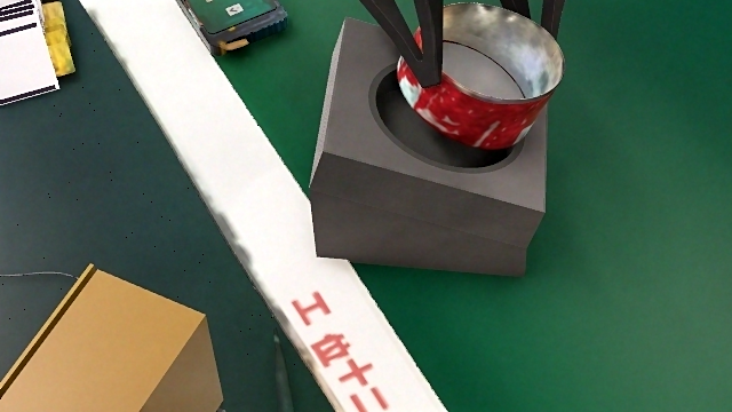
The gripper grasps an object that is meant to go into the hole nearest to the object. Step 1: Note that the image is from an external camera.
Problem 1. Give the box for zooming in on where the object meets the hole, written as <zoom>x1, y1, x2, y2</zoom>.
<zoom>240, 0, 580, 340</zoom>
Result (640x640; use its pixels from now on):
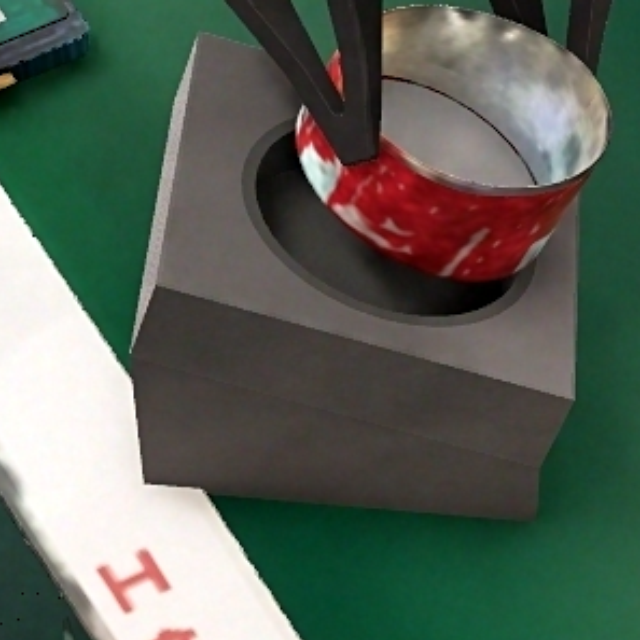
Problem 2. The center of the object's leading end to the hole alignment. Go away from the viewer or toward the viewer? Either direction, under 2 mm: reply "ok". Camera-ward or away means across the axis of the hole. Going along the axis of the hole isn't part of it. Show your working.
Leading end at (421, 177), hole at (390, 215)
Gap along the axis ≈ 6.6 mm
Pushed straight in, it lands at (414, 193)
Its miss has a component of 30.2 px away from the viewer
Scale that way ≈ 2.07 px/mm
Offset = 30.2 / 2.07 = 14.6 mm
So: toward
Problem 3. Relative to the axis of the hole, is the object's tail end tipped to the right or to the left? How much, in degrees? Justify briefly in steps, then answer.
Leading end at (421, 177)
30 mm back along its center line: (464, 110)
If it were straight, that would be at (452, 105)
The difference has a component of 12.9 px to the right
At about 3.35 px/mm, that's 12.9 / 3.35 = 3.9 mm
Its tail end leans asin(3.9 / 30) = 7° that way, so its leading end points to the left
So: 7 deg right
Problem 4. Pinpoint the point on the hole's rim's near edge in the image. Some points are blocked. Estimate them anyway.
(353, 300)
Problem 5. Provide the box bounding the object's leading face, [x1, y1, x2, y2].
[295, 76, 545, 283]
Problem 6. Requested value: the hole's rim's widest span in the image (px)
281
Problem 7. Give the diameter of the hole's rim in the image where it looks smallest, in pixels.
175
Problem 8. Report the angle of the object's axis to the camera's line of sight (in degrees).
52
